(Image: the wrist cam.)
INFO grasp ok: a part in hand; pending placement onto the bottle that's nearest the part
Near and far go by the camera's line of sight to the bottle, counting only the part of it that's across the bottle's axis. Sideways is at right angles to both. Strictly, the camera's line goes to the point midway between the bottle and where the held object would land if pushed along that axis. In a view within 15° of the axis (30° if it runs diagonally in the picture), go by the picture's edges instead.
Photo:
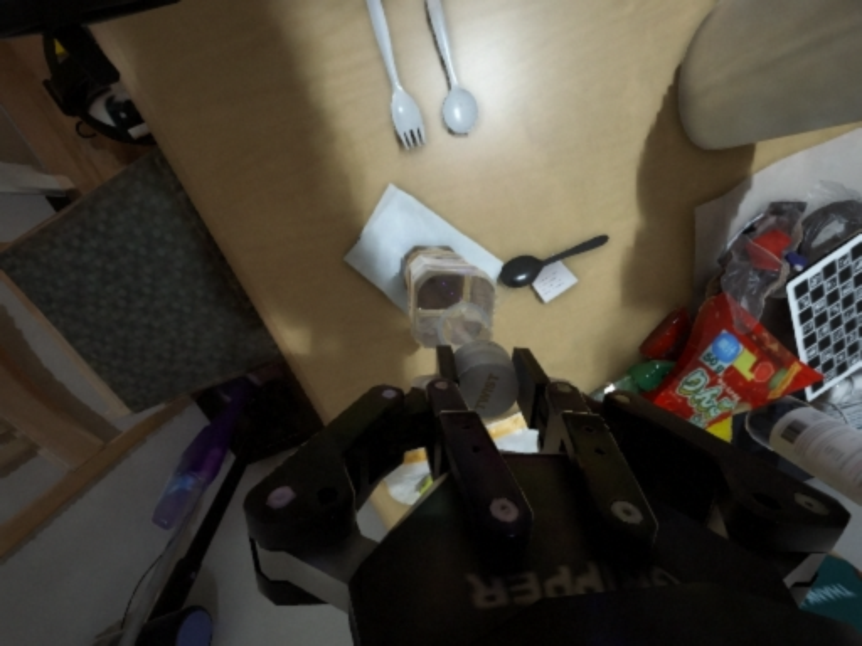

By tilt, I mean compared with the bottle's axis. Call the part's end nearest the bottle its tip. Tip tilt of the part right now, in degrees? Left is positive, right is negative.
-6°
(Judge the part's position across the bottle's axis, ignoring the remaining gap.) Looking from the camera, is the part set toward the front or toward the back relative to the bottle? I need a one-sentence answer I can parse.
It is set toward the back.
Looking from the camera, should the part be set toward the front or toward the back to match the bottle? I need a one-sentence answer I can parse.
It should be set toward the front.
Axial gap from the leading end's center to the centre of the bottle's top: 0.0223 m
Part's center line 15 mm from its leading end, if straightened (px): x=487, y=383
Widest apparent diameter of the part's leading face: 64 px
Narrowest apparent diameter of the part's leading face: 55 px
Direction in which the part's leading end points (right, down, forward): [-0.01, -0.36, 0.93]
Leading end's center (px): x=480, y=368
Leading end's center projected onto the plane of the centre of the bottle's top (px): x=470, y=351
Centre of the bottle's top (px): x=470, y=340
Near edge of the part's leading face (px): x=465, y=343
